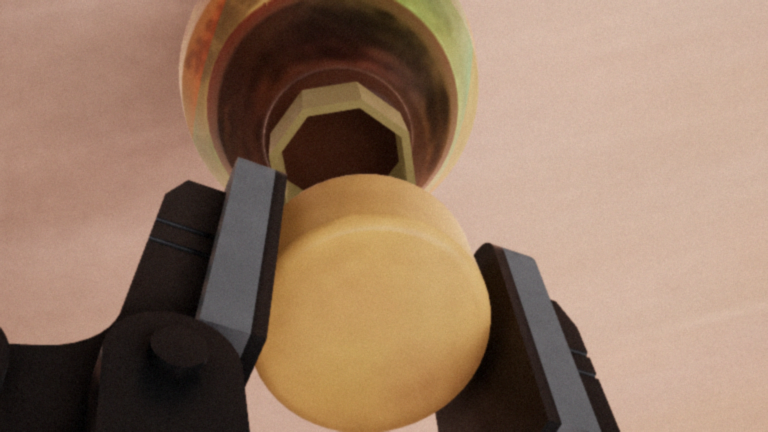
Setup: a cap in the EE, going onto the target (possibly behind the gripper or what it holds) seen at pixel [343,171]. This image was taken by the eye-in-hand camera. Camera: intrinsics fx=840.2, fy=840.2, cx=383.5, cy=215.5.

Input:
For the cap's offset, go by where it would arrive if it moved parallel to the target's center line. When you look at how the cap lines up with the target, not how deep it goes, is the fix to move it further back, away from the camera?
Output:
No
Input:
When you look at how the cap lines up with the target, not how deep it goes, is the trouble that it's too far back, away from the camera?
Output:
Yes
